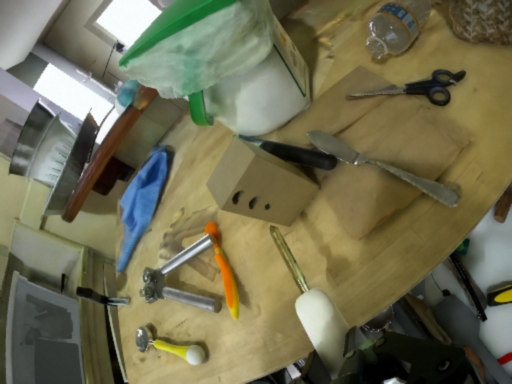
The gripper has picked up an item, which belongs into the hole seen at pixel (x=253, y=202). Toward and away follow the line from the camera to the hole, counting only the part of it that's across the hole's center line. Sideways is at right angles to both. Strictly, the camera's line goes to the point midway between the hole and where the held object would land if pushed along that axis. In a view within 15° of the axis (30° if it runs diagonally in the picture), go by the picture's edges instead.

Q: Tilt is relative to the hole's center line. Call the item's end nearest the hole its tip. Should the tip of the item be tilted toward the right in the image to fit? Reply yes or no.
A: no
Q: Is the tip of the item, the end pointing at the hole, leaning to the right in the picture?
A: Yes
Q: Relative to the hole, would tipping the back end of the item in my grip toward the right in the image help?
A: Yes
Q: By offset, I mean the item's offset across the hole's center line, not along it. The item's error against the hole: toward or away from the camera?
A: Away
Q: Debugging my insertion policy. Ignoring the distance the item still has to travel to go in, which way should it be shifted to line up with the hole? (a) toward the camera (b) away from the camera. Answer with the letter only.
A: a
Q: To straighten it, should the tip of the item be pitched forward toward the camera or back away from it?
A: The tip should be pitched back away from the camera.
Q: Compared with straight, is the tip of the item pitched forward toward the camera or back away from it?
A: The tip is pitched forward toward the camera.
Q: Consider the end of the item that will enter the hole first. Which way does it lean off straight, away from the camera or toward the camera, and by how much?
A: Toward the camera, 5°
